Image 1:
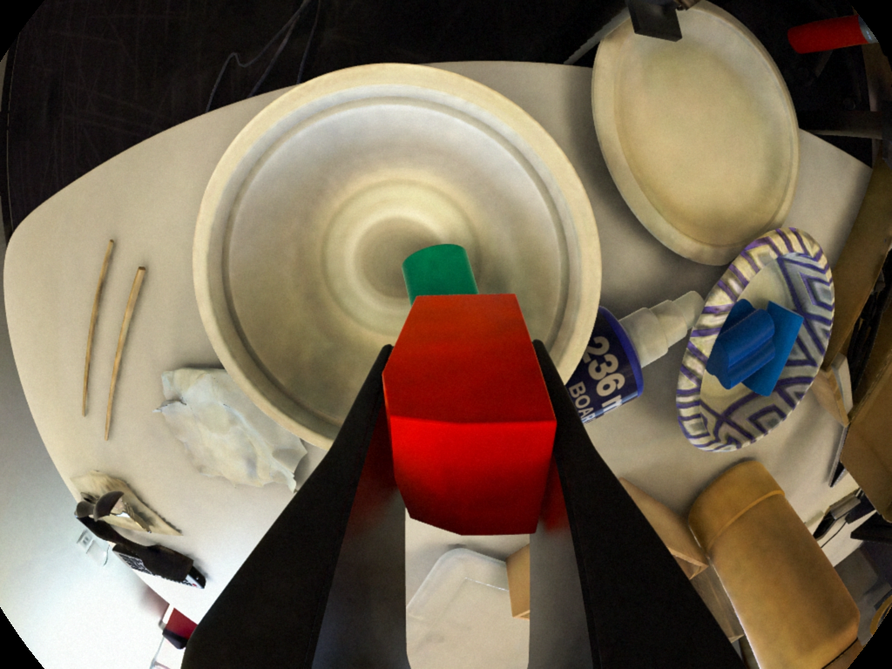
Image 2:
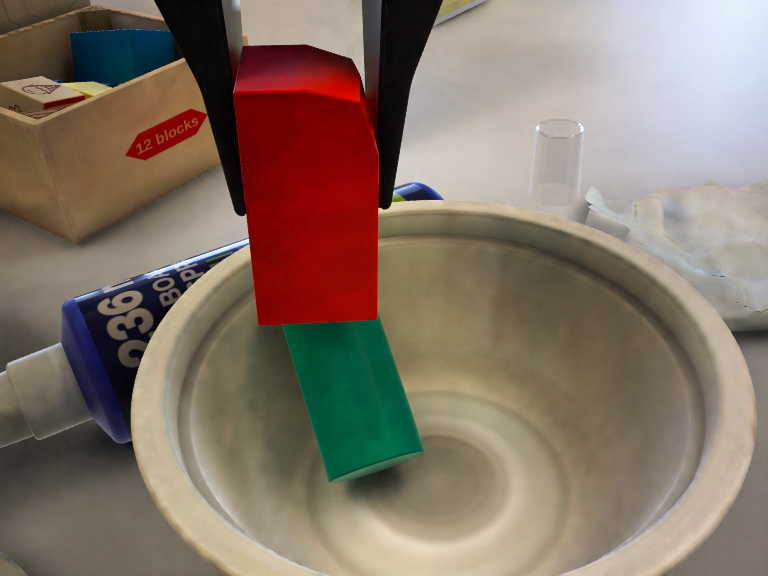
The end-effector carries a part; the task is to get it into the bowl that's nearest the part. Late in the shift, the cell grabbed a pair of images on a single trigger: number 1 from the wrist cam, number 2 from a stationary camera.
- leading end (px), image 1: (467, 339)
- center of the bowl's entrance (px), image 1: (377, 296)
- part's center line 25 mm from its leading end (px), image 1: (465, 383)
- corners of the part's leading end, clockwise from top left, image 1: (415, 295), (515, 293), (512, 379), (423, 380)
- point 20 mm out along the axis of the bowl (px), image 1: (365, 317)
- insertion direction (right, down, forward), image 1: [0.01, -0.41, 0.91]
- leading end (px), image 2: (317, 289)
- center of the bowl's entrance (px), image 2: (435, 349)
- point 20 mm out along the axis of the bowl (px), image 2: (434, 287)
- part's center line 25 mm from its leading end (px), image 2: (312, 204)
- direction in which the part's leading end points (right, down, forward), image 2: [-0.01, 0.81, 0.58]
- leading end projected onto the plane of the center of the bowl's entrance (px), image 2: (323, 334)
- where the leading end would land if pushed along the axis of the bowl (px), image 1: (464, 320)
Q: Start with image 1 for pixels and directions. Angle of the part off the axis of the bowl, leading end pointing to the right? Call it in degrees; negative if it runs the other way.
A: 3.2
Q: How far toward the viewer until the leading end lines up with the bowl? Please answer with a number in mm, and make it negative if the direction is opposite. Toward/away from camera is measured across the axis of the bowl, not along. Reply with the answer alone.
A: 2.3
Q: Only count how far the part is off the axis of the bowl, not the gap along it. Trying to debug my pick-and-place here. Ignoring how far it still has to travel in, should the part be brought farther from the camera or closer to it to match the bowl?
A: Closer
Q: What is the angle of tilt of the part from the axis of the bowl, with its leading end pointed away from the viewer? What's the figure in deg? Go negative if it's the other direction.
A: -1.5
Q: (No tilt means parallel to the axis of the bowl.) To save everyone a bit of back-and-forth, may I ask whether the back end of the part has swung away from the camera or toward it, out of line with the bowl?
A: Away
